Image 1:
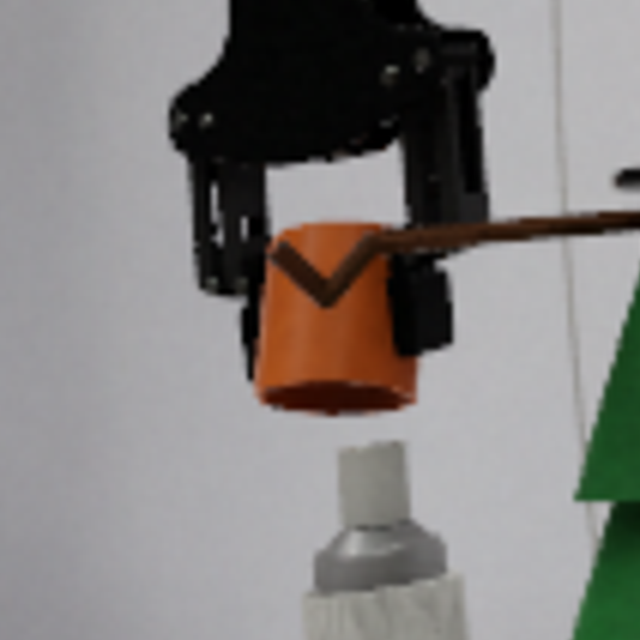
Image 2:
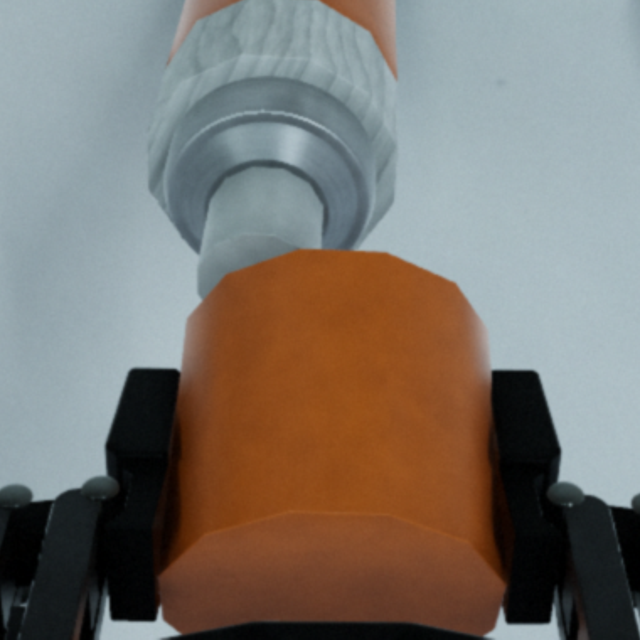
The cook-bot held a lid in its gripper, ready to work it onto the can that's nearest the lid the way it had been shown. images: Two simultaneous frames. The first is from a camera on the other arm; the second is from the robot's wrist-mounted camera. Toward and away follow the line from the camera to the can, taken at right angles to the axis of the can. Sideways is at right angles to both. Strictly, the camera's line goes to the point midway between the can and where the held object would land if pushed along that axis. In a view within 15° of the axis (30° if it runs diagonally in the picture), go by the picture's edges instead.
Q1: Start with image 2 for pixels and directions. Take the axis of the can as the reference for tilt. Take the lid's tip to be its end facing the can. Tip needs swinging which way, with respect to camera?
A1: Away from the camera.
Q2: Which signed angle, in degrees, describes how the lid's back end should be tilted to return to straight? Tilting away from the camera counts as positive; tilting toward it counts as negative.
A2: -14°
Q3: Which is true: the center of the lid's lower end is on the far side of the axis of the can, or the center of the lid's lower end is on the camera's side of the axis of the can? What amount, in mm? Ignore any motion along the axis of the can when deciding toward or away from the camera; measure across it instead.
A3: far side, 1.0 mm
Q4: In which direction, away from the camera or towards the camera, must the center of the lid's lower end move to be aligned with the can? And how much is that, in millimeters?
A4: towards, 1.0 mm
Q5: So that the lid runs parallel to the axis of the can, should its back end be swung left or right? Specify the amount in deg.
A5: left, 2 degrees
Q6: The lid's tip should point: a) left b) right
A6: b
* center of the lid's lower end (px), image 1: [335, 399]
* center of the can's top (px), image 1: [371, 445]
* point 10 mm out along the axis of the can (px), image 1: [368, 404]
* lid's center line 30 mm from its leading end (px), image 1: [346, 282]
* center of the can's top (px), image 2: [257, 284]
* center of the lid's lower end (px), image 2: [336, 347]
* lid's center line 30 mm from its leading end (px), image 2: [333, 533]
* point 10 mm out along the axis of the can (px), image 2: [252, 325]
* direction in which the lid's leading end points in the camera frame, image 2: [0.00, -0.74, 0.68]
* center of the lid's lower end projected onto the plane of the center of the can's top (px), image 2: [338, 297]
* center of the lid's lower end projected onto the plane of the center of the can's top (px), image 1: [338, 448]
